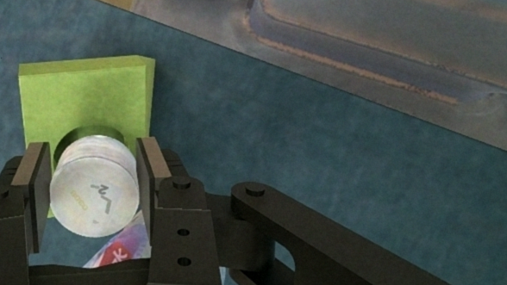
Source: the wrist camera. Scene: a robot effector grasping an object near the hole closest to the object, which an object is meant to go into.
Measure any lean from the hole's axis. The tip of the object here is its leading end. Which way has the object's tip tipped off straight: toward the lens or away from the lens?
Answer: Away from the lens, by 9°.
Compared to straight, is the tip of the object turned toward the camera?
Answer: No
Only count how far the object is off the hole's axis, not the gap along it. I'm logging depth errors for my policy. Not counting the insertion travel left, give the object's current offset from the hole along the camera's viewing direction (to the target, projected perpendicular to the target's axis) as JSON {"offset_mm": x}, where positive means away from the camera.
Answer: {"offset_mm": -1.6}
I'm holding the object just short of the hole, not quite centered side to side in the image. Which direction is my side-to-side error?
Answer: Rightward.
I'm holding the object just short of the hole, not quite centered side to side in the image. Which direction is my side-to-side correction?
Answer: Leftward.
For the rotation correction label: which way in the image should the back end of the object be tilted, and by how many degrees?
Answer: Right, 11°
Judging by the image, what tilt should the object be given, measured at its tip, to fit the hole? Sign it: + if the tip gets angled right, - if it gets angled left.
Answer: -11°
